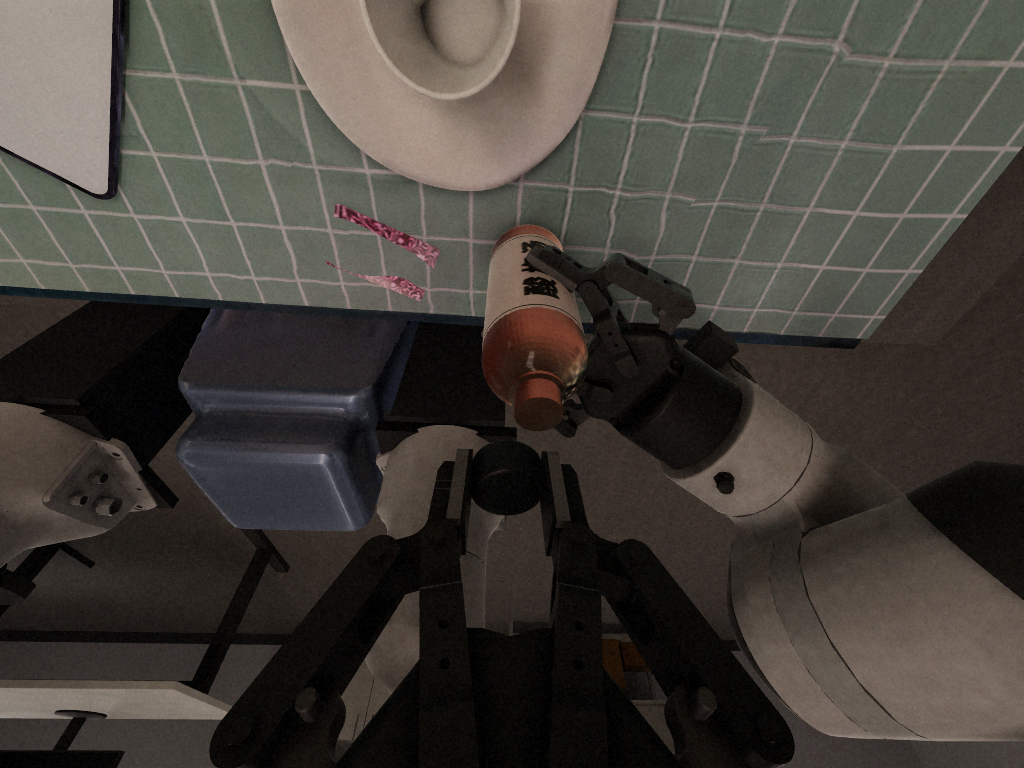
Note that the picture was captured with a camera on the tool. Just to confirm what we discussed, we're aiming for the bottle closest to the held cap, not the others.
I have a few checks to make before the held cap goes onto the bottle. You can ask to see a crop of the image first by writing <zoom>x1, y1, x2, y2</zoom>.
<zoom>430, 360, 610, 540</zoom>
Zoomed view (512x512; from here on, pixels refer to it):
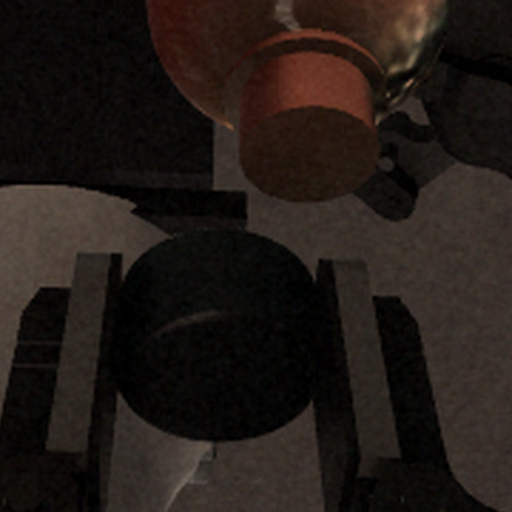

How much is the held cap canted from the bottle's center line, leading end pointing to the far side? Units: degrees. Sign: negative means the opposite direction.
7

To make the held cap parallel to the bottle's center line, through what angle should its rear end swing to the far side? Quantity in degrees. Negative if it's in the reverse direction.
7

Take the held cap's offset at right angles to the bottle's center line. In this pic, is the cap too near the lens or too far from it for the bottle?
Too near

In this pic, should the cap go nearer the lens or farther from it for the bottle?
Farther
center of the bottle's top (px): (309, 156)
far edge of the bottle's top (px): (309, 203)
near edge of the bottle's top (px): (310, 105)
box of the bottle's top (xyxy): [239, 105, 379, 203]
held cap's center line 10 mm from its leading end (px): (218, 348)
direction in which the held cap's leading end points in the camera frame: [-0.01, -0.58, 0.82]

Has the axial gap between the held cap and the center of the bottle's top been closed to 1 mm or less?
no
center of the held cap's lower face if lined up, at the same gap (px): (320, 301)
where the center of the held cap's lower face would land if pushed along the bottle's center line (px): (220, 153)
